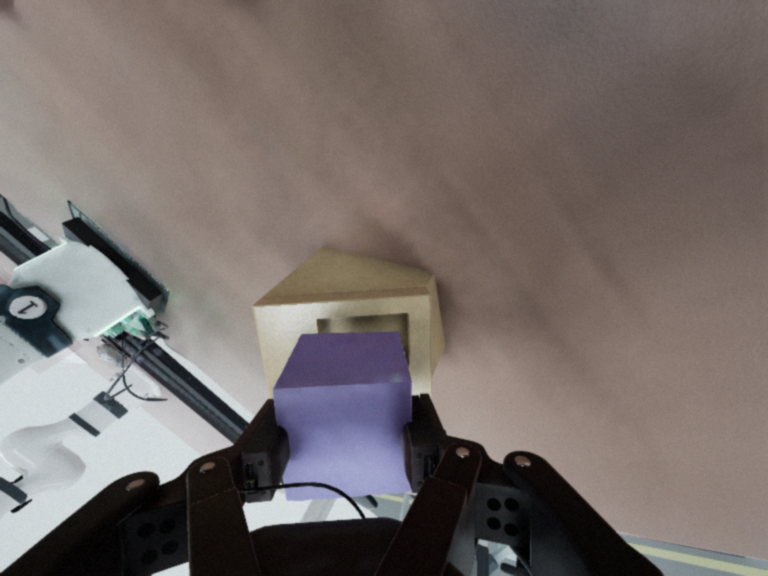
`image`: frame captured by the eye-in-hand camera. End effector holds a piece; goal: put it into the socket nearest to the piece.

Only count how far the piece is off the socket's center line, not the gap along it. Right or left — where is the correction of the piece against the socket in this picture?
Right
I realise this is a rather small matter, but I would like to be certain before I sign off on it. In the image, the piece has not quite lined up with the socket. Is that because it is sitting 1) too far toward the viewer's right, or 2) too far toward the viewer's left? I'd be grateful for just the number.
2
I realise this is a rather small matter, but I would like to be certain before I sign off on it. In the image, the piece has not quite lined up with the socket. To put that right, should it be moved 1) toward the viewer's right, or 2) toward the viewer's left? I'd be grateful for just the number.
1
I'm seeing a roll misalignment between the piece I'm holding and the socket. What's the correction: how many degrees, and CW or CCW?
3° CCW
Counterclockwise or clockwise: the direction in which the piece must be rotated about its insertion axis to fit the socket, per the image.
counterclockwise
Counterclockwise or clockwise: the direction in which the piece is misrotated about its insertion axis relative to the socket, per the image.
clockwise
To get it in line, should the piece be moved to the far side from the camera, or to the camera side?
To the far side from the camera, 1 mm.
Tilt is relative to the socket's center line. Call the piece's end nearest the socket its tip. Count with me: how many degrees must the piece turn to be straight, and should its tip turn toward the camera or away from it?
2 degrees, toward the camera.
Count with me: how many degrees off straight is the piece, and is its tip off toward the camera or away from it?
2 degrees, away from the camera.
